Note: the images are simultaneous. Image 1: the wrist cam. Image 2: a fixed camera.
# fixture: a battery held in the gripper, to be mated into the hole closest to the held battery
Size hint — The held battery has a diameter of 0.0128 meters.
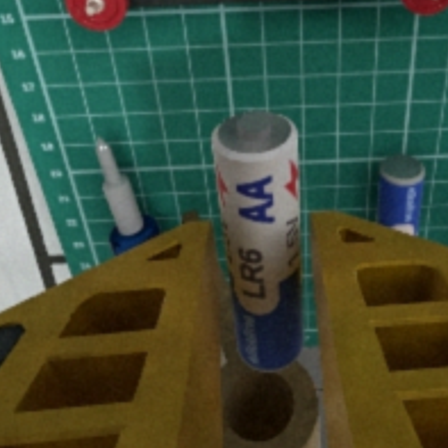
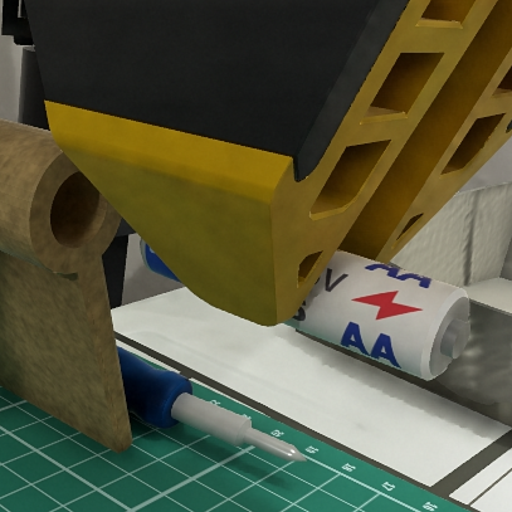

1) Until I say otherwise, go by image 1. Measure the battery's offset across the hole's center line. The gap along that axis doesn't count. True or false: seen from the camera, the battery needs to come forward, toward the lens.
False
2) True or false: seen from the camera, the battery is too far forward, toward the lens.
True
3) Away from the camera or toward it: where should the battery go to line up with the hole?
Away from it
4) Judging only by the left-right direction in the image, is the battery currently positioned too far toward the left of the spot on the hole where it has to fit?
No
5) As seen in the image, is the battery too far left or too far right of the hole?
Too far right
